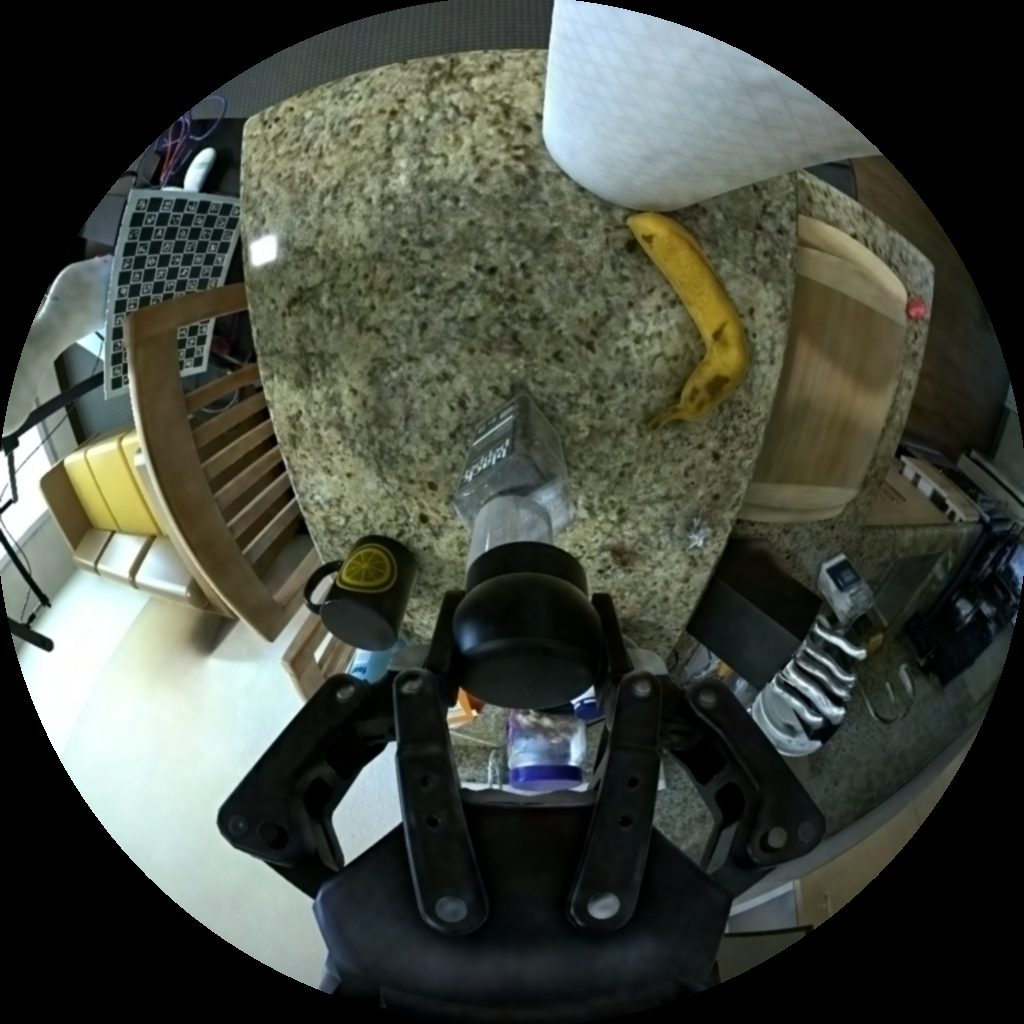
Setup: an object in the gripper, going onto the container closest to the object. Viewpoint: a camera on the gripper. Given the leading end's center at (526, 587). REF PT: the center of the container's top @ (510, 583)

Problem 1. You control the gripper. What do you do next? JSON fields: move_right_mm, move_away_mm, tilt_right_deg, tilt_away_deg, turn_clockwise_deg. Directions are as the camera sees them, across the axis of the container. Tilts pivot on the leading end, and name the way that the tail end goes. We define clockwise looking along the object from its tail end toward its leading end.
{"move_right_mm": -6.6, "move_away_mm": 14.7, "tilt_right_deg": 0, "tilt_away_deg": 1, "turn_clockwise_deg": 0}
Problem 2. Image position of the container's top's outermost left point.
(464, 581)
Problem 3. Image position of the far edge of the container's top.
(510, 612)
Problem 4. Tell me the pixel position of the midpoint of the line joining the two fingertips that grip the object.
(526, 606)
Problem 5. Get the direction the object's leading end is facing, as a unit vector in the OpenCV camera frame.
[0.04, -0.57, 0.82]
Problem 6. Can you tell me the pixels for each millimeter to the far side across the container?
1.5
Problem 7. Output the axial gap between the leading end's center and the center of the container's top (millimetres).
15 mm
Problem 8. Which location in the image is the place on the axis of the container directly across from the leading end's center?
(509, 610)
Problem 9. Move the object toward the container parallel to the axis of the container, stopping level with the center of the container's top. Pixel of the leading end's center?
(526, 560)
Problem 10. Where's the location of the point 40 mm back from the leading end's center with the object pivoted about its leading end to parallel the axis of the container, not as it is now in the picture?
(525, 677)
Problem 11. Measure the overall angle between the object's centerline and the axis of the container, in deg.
1 degree
